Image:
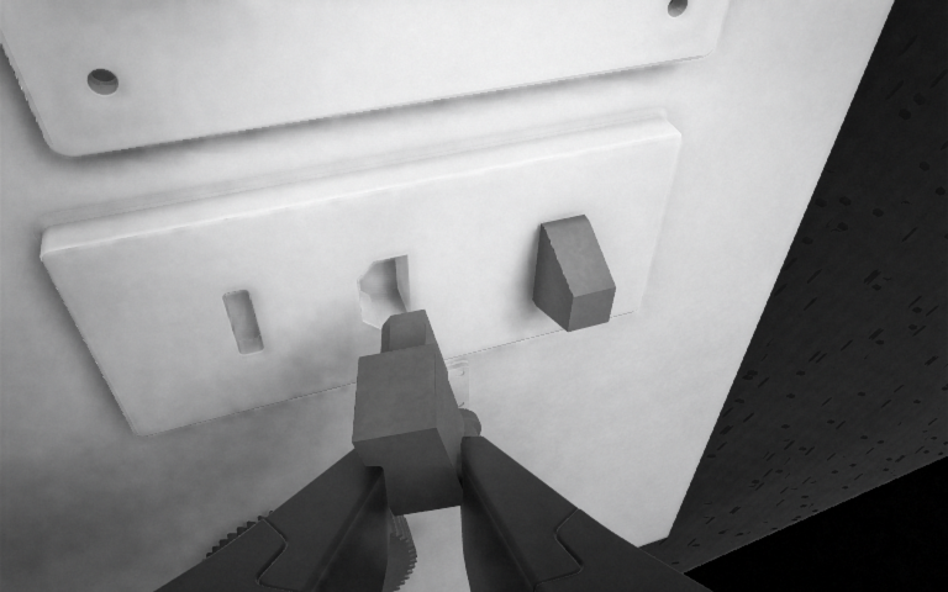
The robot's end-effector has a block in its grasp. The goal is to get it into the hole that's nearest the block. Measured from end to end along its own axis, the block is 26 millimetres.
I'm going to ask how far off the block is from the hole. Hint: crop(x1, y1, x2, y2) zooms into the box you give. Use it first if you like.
crop(190, 142, 640, 592)
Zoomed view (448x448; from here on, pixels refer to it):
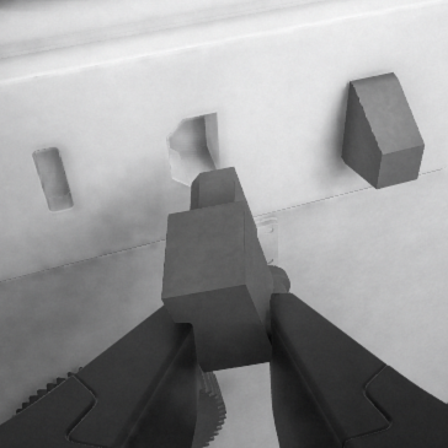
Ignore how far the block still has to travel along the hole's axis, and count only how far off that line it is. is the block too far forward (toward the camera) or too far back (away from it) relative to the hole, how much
too far forward, 6.1 mm
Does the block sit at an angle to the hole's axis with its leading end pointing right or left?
Right
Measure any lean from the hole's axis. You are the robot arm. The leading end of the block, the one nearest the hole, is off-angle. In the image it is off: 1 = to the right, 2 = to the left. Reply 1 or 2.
1
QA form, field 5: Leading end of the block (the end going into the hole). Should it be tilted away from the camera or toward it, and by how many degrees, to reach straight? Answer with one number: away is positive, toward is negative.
-4°
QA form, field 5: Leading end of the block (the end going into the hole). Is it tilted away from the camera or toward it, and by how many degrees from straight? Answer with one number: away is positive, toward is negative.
4°
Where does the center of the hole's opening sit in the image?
(196, 153)
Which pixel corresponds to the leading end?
(223, 203)
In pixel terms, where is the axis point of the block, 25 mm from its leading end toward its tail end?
(223, 325)
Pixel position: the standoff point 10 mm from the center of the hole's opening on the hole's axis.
(209, 187)
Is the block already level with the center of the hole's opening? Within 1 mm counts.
No
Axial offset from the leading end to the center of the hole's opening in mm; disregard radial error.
20.1 mm
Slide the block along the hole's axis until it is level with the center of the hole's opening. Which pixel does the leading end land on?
(195, 130)
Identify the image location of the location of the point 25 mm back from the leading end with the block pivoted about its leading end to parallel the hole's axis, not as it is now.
(269, 319)
